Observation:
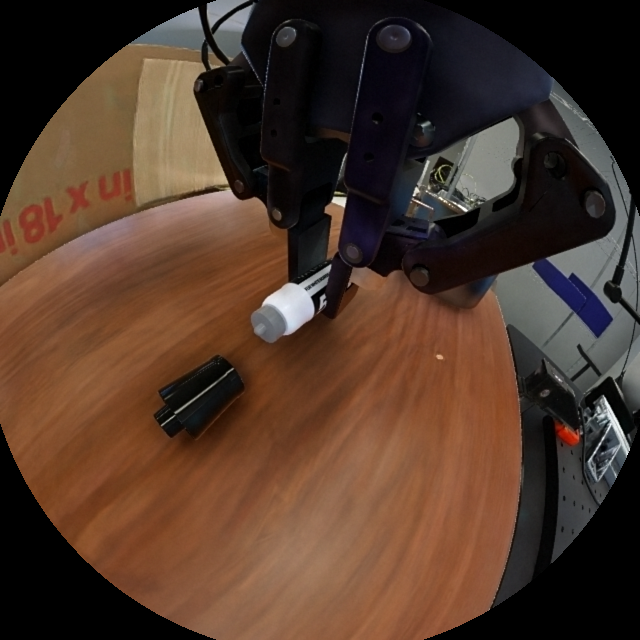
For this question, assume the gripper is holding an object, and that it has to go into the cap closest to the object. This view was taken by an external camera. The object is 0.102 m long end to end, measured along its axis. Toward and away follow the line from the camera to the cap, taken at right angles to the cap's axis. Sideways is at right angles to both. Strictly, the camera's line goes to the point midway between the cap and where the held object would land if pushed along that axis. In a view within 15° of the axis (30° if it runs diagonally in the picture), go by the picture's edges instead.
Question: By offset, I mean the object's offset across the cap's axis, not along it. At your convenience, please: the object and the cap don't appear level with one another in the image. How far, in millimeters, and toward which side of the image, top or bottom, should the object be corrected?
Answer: Toward the bottom, 5.6 mm
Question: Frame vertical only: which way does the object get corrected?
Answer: Toward the bottom
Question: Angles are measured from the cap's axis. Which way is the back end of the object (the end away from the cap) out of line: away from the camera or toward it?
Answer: Toward it
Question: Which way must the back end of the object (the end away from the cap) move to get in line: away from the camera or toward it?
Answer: Away from the camera
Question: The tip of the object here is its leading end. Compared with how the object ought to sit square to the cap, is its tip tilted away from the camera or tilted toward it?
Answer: Away from the camera
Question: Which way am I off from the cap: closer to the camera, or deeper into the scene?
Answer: Closer to the camera.
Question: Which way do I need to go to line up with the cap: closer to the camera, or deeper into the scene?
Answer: Deeper into the scene.
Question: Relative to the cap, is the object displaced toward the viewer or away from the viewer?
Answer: Toward the viewer
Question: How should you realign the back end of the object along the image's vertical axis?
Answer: Tilt it down
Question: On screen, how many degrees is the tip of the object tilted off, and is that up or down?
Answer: 2°, down
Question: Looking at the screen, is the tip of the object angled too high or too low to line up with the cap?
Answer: Too low
